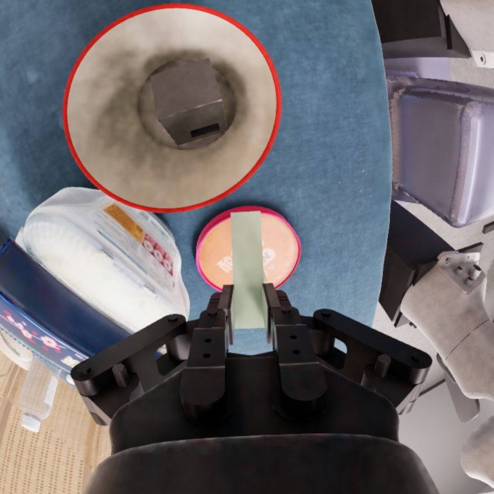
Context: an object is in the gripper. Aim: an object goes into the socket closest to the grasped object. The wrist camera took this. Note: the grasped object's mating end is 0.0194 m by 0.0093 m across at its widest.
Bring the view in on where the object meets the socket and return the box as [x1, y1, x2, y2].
[120, 40, 370, 290]
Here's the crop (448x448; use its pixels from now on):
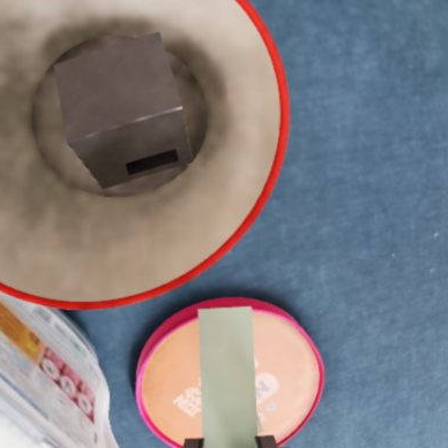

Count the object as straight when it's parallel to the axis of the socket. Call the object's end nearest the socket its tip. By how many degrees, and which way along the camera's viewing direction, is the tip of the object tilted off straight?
7° away from the camera

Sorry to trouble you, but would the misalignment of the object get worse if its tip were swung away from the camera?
Yes

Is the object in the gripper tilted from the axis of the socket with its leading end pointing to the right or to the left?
right
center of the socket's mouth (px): (151, 162)
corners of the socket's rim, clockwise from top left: (122, 164), (175, 148), (179, 160), (128, 175)
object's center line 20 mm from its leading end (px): (227, 363)
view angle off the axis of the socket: 64°
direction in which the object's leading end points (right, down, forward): [-0.04, -1.00, 0.09]

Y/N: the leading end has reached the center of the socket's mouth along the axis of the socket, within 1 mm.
no
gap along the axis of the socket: 66.2 mm
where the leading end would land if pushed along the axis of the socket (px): (181, 153)
